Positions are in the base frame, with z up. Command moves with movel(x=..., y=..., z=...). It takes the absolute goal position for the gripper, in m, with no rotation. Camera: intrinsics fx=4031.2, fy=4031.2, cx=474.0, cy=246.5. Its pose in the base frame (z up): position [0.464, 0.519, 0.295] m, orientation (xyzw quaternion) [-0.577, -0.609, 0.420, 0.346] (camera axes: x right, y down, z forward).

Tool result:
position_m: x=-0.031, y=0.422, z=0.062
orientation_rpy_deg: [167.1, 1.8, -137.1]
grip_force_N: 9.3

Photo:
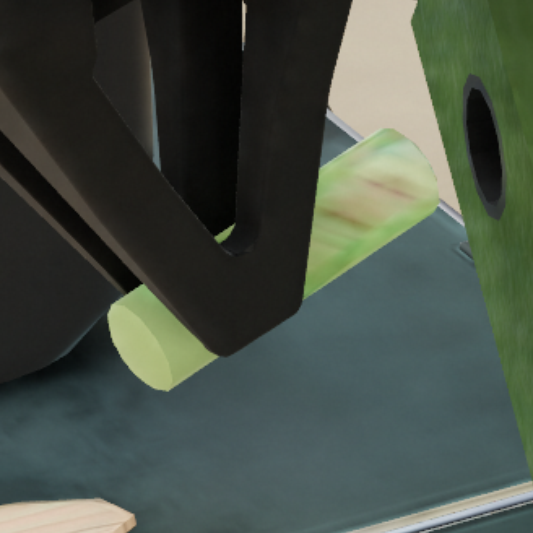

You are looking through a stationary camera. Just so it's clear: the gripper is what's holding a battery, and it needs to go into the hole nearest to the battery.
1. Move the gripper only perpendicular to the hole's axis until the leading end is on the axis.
movel(x=-0.028, y=0.423, z=0.065)
